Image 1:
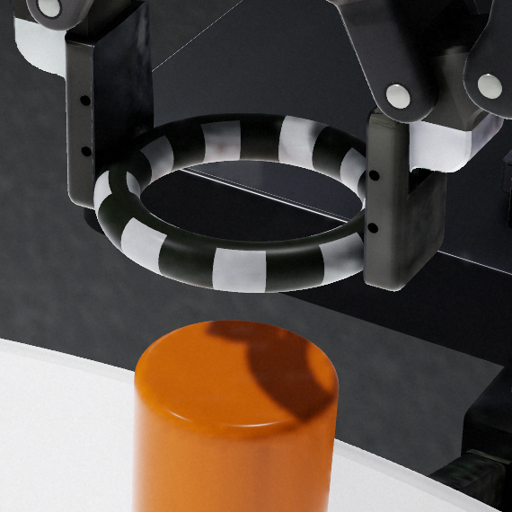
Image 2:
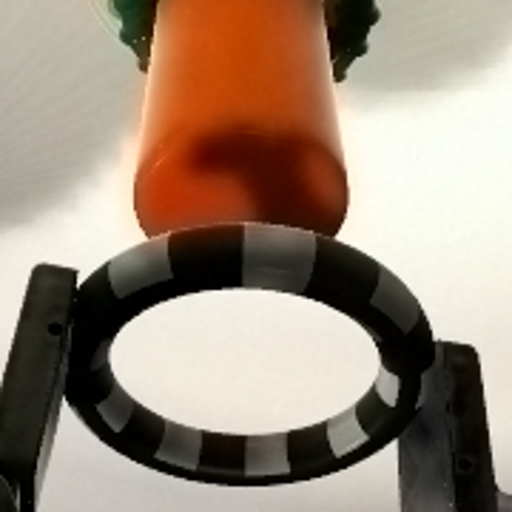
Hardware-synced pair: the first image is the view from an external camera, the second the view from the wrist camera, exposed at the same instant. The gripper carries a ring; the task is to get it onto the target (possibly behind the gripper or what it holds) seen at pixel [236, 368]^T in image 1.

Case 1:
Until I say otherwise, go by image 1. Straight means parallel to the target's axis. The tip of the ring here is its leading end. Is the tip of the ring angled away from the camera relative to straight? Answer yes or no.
no
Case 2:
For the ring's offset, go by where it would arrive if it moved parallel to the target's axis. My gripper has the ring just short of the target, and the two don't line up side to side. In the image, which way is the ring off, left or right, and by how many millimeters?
Right, 1 mm
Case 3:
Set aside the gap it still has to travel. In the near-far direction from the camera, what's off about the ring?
It's too far from the camera.
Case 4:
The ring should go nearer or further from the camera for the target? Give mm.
Nearer, 2 mm.
